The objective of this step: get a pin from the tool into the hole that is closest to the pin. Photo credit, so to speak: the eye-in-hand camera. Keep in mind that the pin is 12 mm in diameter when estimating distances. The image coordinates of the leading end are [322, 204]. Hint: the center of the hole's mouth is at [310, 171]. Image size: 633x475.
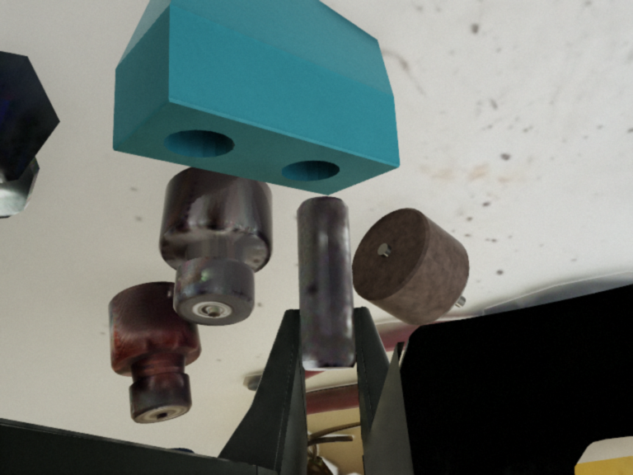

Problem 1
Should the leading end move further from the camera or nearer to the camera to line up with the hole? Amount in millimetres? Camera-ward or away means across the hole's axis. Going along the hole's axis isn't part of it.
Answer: 0 mm
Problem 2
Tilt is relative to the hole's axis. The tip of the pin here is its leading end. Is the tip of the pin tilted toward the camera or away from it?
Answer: away
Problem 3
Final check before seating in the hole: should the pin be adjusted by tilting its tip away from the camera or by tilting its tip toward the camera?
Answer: It should be adjusted by tilting its tip 5° toward the camera.
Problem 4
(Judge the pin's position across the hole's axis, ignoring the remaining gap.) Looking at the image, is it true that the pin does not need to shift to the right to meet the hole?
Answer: Yes
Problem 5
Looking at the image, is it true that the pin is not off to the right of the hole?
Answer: No
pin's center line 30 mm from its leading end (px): [328, 333]
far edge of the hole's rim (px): [311, 181]
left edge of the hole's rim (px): [280, 173]
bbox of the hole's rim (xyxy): [281, 160, 339, 181]
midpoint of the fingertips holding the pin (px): [332, 355]
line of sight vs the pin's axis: 69°
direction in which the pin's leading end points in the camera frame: [-0.04, -0.95, 0.31]
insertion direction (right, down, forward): [-0.05, -0.97, 0.22]
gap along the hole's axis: 8 mm
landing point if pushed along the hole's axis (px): [320, 171]
